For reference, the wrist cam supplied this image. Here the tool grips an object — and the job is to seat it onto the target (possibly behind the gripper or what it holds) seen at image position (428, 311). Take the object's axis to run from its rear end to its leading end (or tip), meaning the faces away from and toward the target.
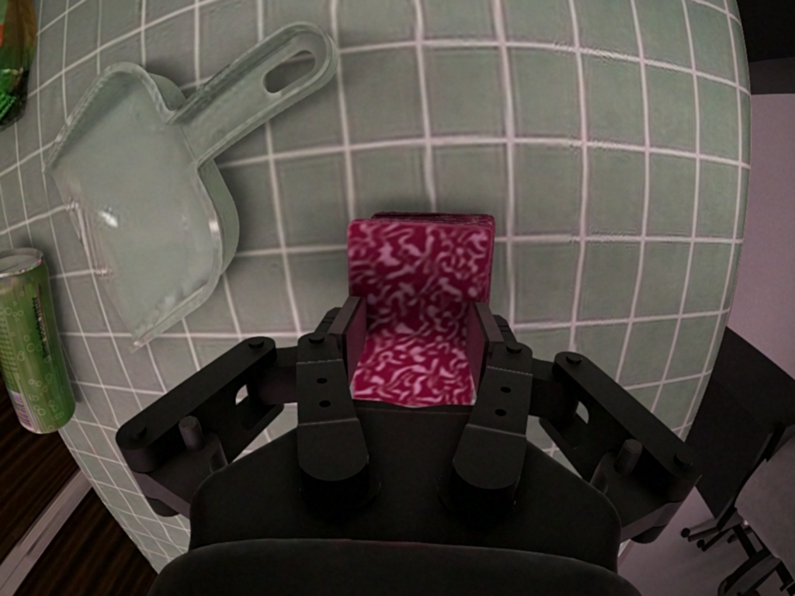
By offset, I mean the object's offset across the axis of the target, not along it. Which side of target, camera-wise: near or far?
Near.
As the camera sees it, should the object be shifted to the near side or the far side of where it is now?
the far side
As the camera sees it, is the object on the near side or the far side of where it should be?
the near side
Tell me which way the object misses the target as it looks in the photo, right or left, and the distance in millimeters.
Left, 5 millimeters
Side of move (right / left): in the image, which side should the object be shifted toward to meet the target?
Right
